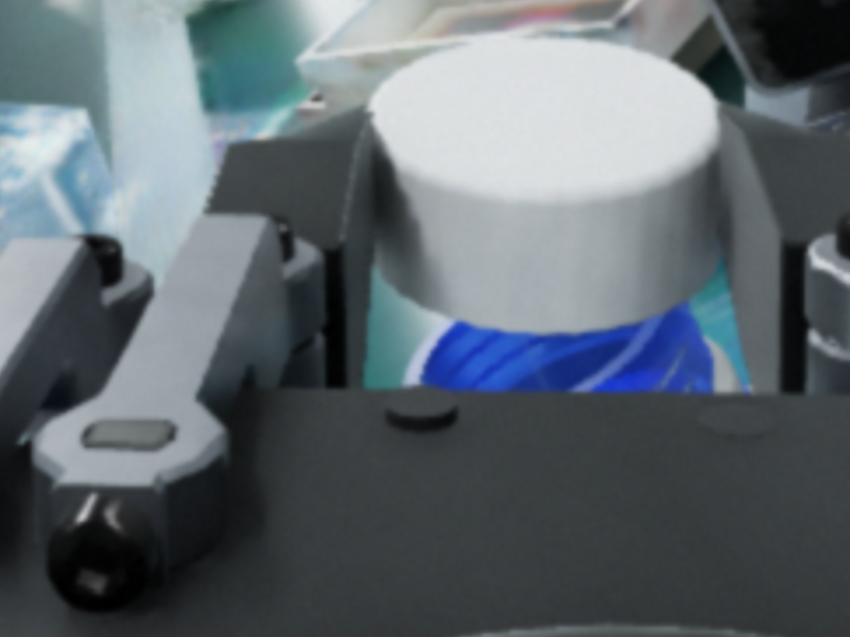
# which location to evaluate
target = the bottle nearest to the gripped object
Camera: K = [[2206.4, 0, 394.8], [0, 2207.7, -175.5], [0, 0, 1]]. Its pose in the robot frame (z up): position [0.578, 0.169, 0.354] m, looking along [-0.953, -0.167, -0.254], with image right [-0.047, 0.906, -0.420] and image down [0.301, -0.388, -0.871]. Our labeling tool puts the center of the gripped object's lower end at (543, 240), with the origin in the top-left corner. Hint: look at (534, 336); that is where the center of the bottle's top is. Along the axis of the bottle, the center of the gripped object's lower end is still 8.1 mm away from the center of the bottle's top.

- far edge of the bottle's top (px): (506, 276)
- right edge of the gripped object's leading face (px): (713, 220)
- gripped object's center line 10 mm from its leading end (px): (544, 153)
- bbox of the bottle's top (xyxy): [402, 251, 669, 431]
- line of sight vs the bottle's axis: 62°
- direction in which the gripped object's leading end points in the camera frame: [0.02, 0.95, 0.32]
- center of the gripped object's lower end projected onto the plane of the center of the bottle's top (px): (575, 304)

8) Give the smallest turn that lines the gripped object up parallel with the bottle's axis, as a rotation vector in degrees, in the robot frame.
[24, -1, 0]

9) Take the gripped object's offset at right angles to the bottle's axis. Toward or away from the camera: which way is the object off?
Away from the camera

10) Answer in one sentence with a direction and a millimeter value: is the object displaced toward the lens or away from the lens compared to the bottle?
It is displaced 2 mm away from the lens.

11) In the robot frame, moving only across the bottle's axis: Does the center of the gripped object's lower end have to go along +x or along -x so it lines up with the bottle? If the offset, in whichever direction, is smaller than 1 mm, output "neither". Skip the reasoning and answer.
+x

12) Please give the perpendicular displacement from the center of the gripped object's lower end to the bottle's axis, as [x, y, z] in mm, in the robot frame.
[3.3, -4.7, 0.0]

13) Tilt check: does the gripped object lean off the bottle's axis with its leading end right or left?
left

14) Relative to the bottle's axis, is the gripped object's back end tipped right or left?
right

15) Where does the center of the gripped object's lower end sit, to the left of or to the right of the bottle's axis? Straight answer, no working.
right

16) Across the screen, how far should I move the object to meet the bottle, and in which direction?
5 mm to the left

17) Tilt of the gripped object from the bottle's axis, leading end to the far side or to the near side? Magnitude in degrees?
7° to the far side
